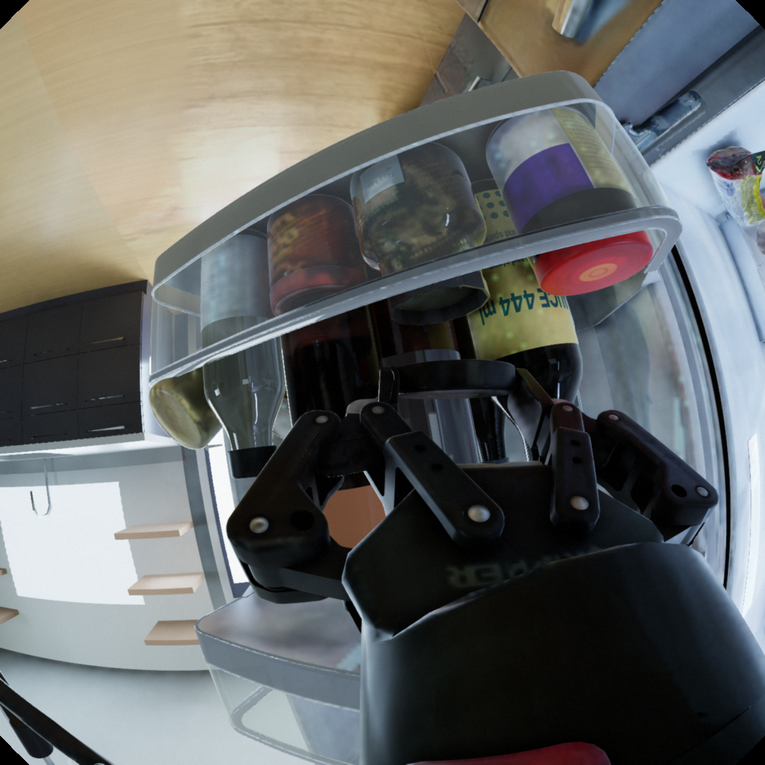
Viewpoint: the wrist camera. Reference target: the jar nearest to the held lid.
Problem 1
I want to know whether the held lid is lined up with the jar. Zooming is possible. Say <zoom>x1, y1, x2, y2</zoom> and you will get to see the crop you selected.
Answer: <zoom>310, 220, 540, 450</zoom>
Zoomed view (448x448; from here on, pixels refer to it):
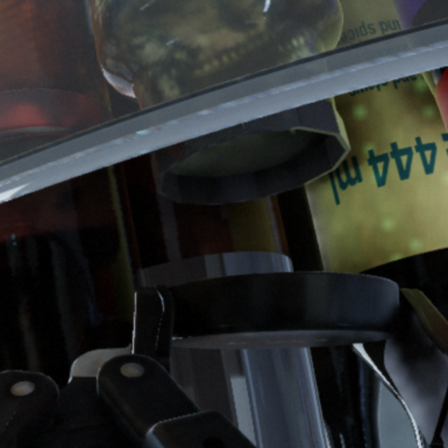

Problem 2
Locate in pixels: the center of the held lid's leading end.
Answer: (278, 292)

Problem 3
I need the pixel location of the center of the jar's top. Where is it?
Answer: (253, 171)

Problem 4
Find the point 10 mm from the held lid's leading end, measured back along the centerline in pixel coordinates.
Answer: (279, 333)

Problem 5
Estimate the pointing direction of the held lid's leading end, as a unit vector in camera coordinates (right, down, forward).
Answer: [-0.01, -0.99, 0.11]

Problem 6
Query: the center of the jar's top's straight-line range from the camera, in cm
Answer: 18.5 cm

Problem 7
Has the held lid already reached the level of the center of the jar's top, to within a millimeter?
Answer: No

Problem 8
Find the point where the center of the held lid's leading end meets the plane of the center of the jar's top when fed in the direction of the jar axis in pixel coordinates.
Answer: (251, 164)

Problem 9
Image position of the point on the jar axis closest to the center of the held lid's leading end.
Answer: (279, 295)

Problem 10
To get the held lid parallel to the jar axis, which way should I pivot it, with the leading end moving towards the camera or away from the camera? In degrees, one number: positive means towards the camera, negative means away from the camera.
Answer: -1

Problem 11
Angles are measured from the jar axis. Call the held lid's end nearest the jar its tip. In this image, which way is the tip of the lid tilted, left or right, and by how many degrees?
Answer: Right, 9 degrees

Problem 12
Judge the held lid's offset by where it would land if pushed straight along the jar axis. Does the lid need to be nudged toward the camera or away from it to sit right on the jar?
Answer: Away from it

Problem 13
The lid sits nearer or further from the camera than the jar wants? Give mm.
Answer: Nearer, 5.4 mm.

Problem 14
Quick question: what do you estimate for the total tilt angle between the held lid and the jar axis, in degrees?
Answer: 9

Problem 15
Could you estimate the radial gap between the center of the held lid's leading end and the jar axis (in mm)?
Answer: 5.4
